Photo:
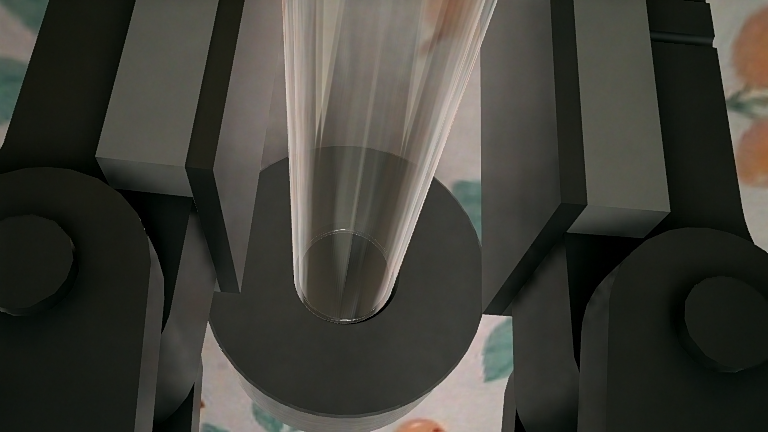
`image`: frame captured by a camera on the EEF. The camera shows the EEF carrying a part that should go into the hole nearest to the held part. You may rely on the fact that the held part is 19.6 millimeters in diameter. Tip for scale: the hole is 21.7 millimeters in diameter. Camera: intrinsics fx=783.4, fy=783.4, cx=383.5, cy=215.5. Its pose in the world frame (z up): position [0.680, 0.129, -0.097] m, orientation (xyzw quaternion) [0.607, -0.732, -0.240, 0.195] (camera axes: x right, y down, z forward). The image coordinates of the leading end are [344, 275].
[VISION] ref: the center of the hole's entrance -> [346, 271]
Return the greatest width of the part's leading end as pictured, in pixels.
100 px
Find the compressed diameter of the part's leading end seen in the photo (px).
95 px
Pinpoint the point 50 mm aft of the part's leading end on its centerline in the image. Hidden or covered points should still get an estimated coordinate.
[360, 166]
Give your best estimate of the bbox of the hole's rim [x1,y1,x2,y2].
[293, 222, 399, 324]
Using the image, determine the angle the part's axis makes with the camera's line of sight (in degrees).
17.6°
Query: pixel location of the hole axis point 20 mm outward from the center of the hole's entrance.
[352, 239]
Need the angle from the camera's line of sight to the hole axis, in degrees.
17.0°
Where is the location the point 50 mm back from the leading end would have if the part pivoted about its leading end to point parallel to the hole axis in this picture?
[361, 171]
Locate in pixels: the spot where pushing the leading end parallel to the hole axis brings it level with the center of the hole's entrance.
[343, 281]
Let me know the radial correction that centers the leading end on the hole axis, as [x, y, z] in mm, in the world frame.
[0.9, -0.8, -1.7]
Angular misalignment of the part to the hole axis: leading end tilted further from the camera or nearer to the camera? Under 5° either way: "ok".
ok
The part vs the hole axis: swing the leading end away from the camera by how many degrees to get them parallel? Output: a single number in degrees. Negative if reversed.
0.9
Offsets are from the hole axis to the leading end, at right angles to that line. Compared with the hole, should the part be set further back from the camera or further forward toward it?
Further back
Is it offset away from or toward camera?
Toward
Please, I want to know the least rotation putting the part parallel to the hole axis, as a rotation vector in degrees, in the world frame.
[0, -1, 0]
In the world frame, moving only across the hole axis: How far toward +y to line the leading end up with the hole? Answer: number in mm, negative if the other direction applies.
-1
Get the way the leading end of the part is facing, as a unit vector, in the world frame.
[-0.81, 0.25, -0.53]
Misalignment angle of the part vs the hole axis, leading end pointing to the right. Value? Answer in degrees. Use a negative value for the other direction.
0.2
